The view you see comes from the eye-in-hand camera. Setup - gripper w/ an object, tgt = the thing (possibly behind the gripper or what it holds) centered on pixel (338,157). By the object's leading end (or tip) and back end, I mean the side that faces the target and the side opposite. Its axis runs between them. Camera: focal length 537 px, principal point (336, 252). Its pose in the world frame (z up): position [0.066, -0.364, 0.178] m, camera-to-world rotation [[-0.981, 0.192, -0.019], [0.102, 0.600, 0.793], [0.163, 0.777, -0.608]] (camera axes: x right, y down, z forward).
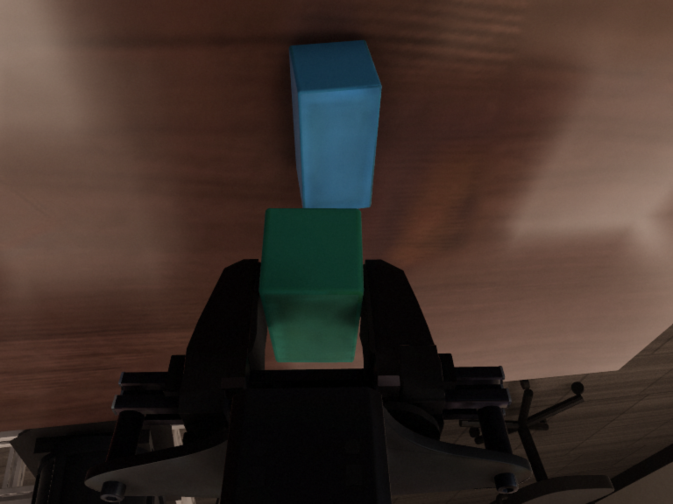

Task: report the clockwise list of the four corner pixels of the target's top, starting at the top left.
(296, 91), (383, 84), (371, 208), (302, 216)

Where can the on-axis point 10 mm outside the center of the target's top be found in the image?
(343, 176)

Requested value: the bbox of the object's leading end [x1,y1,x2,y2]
[264, 206, 361, 294]

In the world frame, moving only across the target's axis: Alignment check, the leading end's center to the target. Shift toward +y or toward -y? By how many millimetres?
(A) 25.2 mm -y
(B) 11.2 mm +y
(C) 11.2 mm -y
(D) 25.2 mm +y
C

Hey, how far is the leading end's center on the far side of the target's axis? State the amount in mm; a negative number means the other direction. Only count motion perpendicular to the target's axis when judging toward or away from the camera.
10.8

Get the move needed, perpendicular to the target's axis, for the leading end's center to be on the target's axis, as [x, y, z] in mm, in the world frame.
[-15.6, -11.2, 0.0]

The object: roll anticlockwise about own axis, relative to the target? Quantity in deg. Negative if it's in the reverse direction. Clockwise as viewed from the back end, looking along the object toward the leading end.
0.5

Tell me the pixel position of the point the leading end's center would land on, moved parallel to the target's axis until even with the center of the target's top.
(302, 186)

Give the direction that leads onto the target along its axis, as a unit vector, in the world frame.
[0.00, 0.00, -1.00]

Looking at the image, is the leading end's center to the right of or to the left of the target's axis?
left

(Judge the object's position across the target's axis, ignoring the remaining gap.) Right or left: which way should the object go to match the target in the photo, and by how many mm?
Right, 15.9 mm

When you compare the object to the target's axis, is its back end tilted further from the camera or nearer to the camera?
further

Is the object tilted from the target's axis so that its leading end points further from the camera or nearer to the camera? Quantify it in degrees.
6.7° nearer

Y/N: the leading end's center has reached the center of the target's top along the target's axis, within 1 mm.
no

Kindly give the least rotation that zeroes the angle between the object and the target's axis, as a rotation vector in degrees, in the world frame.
[7, -10, 0]

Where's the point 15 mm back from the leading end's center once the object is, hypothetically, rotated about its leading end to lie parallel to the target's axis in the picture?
(321, 291)

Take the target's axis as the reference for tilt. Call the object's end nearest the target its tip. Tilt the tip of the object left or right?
Left

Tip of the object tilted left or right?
Right

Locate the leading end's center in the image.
(314, 256)

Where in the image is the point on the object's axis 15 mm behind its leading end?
(314, 295)
